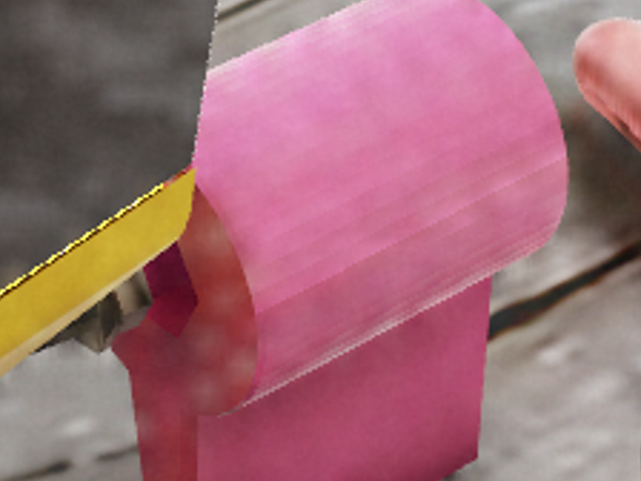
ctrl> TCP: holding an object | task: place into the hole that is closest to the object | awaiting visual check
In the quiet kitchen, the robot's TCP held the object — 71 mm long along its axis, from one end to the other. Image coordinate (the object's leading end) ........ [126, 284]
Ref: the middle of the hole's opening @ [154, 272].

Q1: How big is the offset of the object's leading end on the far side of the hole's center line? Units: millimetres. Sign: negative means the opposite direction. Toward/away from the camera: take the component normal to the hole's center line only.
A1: 1
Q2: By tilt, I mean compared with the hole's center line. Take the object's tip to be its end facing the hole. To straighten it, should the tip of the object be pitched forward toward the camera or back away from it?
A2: The tip should be pitched forward toward the camera.
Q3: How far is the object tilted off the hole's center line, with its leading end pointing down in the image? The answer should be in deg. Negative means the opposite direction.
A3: 4
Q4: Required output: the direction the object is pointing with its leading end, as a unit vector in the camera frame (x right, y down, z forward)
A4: [0.67, -0.32, 0.66]
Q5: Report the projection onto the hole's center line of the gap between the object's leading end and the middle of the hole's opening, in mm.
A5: 3
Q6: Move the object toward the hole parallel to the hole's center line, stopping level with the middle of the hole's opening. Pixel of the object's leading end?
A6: [150, 272]
